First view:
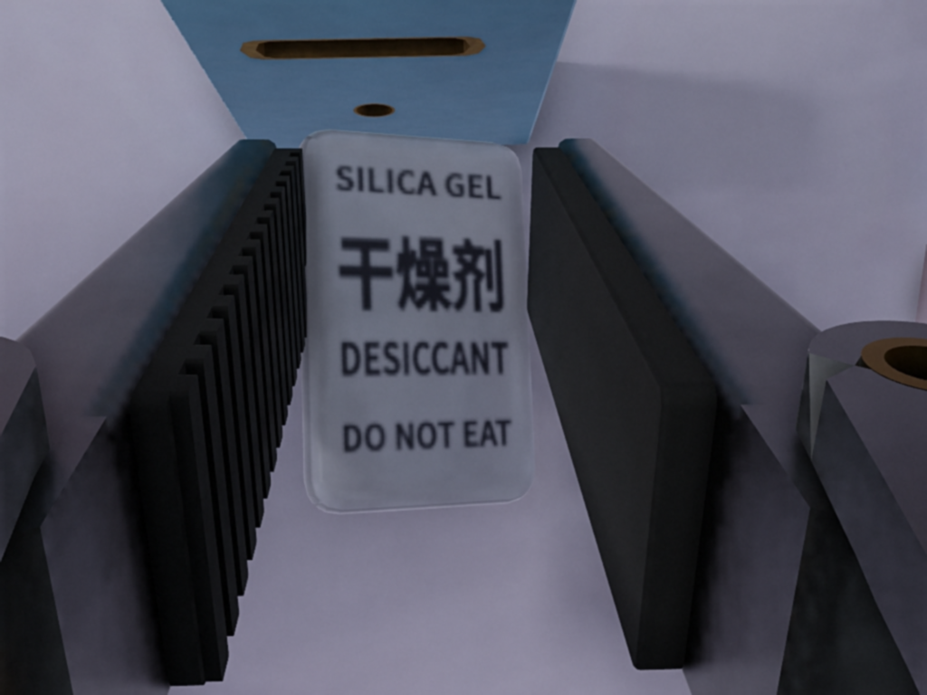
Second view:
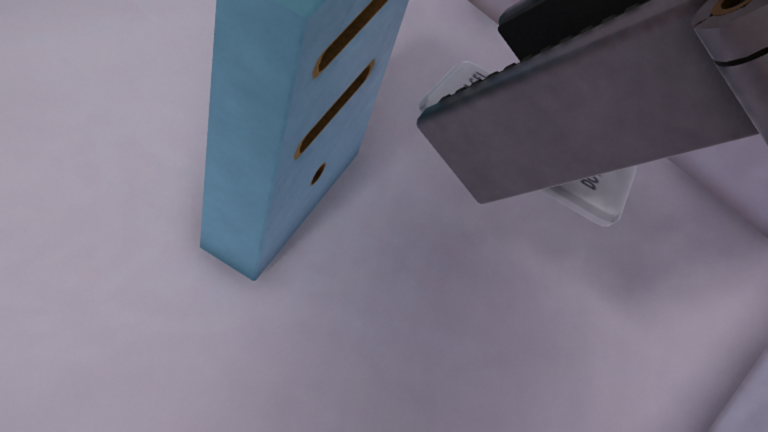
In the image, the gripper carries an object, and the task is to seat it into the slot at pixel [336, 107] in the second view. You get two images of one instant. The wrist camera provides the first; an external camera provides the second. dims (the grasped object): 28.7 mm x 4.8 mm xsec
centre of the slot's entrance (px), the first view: (363, 48)
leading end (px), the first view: (413, 135)
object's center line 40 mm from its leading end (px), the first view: (424, 464)
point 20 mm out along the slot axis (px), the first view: (366, 188)
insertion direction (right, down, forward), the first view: [-0.03, -1.00, 0.09]
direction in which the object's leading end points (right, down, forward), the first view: [-0.04, -0.99, 0.10]
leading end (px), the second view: (437, 83)
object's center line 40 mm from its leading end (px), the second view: (605, 181)
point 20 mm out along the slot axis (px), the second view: (412, 154)
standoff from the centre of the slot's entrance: 17.7 mm
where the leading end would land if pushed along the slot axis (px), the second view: (366, 40)

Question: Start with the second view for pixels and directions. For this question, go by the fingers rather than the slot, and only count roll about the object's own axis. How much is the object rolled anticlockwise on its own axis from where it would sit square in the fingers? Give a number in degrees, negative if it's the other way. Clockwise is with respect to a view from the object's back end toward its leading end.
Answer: -18

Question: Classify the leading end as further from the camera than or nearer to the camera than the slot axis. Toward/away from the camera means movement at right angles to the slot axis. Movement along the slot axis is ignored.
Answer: nearer

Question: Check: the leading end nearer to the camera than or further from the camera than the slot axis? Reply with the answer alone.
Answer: nearer

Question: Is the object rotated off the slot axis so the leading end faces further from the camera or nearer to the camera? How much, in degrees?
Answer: 0°

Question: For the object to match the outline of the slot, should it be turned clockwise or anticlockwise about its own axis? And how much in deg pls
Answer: anticlockwise, 19°

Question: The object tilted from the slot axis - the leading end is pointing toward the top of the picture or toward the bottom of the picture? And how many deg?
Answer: down, 1°
